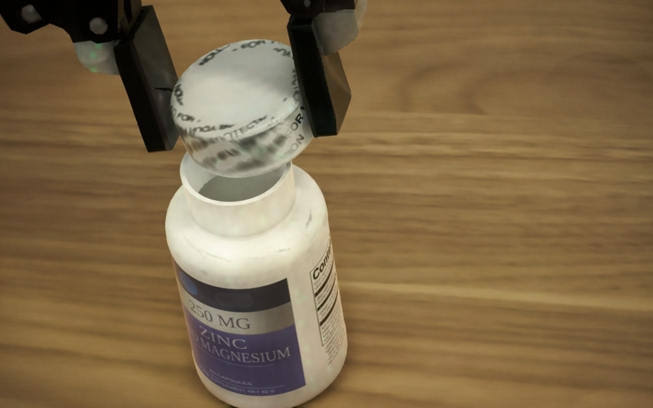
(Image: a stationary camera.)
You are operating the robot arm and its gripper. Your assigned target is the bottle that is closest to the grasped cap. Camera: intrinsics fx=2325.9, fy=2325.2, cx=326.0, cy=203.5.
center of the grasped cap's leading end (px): [254, 130]
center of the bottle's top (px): [235, 164]
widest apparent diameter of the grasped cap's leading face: 140 px
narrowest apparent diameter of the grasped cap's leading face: 91 px
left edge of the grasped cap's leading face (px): [187, 150]
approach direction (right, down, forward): [0.11, 0.69, 0.72]
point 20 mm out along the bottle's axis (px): [225, 113]
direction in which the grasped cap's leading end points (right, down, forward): [0.26, 0.69, 0.68]
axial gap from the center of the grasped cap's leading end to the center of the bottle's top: 0.0040 m
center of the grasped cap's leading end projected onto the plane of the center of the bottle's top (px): [256, 140]
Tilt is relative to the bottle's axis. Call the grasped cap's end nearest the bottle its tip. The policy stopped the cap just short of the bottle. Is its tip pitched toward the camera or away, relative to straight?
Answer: Its tip is pitched toward the camera.
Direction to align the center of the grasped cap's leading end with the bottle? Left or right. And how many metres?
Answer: 0.0070 m left
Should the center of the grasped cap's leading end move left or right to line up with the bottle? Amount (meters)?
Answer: 0.0070 m left
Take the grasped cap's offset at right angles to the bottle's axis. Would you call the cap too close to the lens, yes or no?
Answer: No
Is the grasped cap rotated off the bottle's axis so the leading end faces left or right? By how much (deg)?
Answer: 8.5° right
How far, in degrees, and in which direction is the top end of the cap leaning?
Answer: 8.5° to the left
